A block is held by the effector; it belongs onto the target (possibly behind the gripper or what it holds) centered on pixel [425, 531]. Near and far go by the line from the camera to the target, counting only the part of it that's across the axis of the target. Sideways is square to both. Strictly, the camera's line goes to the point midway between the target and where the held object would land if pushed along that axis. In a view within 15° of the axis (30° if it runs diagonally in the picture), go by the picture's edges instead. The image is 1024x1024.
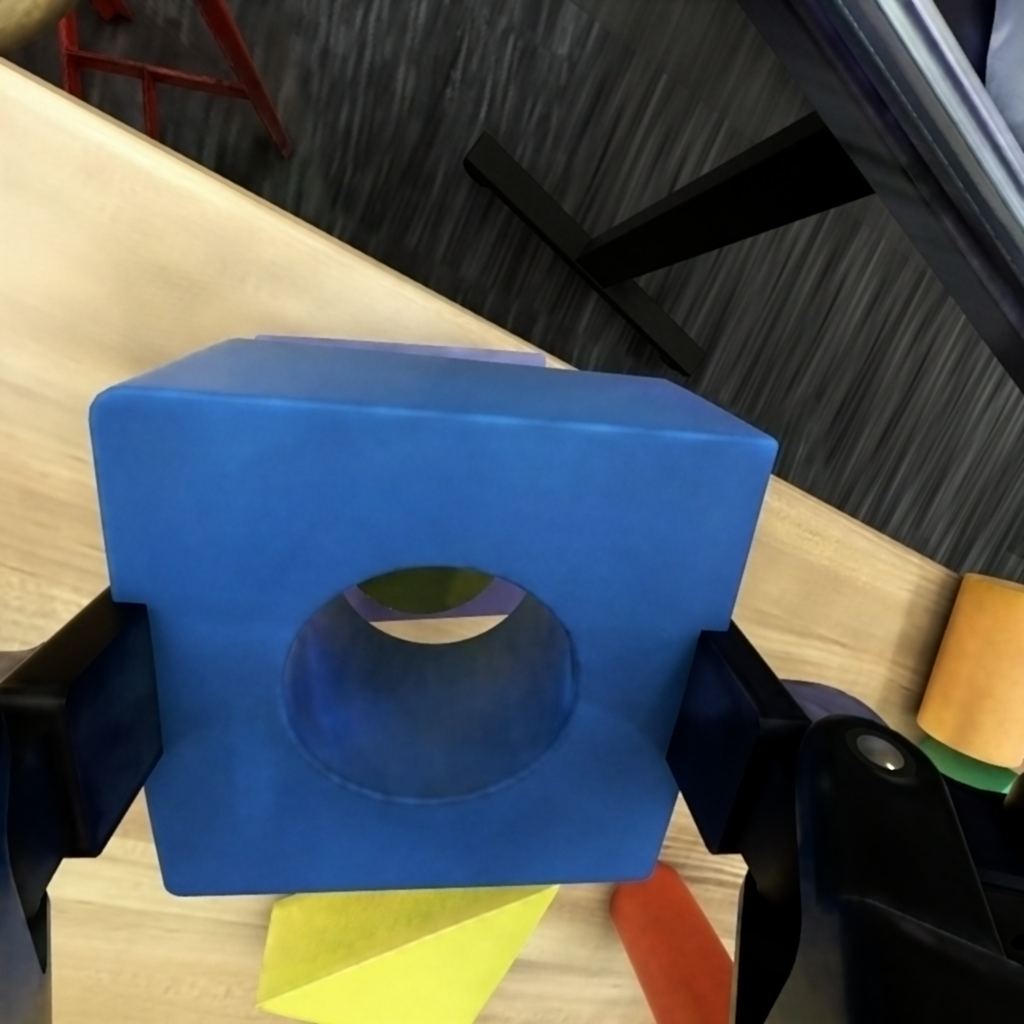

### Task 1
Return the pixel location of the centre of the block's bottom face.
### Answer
(439, 560)
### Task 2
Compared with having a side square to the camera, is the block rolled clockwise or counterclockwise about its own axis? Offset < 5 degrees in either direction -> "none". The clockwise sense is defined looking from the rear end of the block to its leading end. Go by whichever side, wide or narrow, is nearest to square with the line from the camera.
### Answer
none
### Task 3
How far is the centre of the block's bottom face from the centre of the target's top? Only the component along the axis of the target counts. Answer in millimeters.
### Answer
14.3 mm
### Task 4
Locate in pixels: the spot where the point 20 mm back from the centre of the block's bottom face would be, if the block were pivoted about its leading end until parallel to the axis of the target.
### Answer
(456, 598)
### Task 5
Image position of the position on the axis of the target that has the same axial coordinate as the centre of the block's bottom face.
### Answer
(434, 550)
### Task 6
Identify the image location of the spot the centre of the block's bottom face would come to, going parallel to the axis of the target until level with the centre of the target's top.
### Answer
(429, 540)
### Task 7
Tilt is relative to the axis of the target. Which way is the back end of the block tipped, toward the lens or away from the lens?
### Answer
Away from the lens
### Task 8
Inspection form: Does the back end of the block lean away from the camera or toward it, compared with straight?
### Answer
The back end leans 6° away from the camera.
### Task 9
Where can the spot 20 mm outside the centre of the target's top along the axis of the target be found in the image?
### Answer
(438, 559)
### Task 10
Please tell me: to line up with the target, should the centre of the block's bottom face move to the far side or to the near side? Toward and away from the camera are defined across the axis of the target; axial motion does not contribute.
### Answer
near side
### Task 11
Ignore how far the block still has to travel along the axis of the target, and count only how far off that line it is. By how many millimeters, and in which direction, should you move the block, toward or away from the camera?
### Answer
2.2 mm toward the camera
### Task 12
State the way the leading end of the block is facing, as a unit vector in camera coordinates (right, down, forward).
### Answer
[-0.11, -0.39, 0.91]
